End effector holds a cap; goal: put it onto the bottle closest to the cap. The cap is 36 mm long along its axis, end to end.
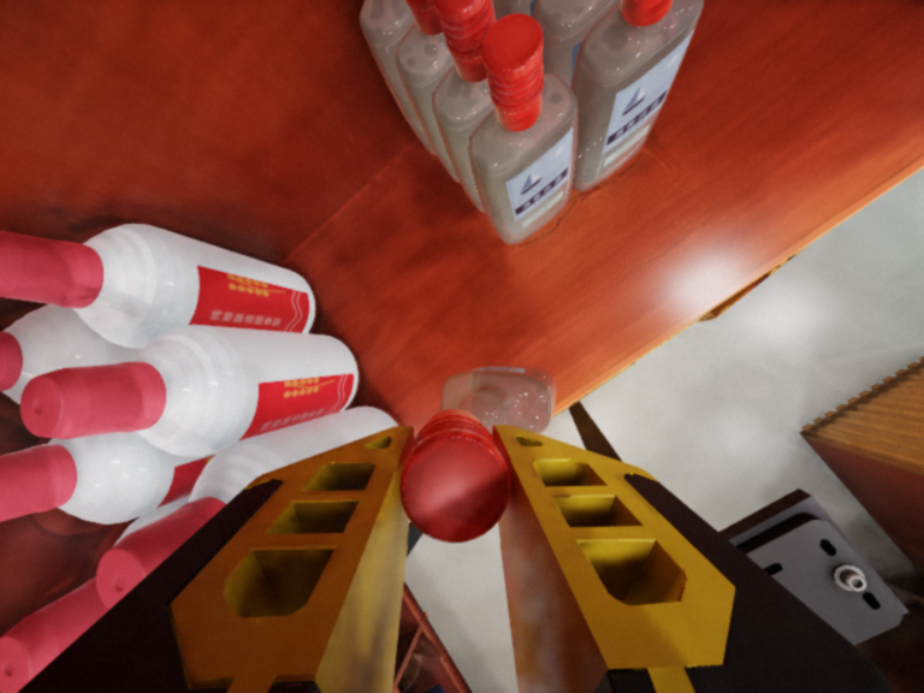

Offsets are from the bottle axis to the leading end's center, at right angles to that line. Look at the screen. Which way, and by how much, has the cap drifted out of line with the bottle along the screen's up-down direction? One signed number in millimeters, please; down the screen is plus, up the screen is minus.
+1.9 mm
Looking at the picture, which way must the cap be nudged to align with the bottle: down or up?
Up
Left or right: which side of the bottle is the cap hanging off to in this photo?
left
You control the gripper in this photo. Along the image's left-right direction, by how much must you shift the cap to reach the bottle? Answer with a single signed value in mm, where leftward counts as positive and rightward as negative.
-1.6 mm
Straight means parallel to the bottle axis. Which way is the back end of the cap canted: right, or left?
It's canted right.
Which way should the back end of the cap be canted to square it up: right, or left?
It should be canted left.
